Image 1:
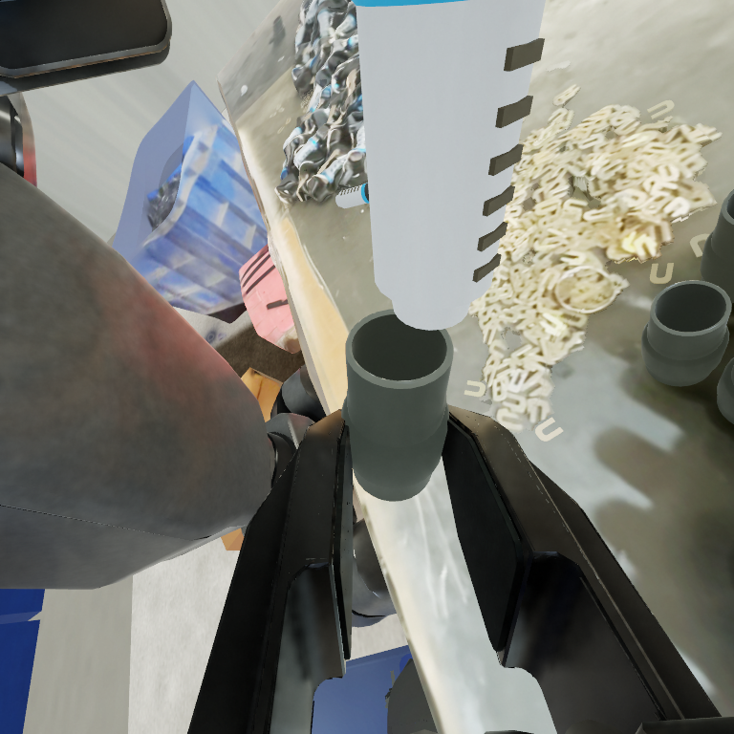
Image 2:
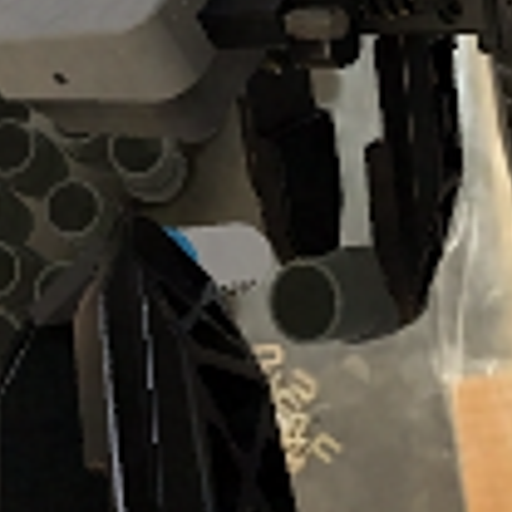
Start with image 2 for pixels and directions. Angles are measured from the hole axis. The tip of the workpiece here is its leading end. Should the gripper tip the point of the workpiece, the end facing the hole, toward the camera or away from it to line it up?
Toward the camera

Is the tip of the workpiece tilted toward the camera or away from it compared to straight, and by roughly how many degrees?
Away from the camera, 2°

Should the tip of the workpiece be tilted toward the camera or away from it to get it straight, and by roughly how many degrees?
Toward the camera, 2°

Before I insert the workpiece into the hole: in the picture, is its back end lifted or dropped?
Dropped

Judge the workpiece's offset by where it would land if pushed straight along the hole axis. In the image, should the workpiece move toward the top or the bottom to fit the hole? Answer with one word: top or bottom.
bottom

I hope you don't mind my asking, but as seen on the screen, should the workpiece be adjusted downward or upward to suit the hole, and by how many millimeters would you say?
Downward, 12.3 mm

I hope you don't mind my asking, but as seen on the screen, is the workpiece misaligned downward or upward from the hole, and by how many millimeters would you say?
Upward, 12.3 mm
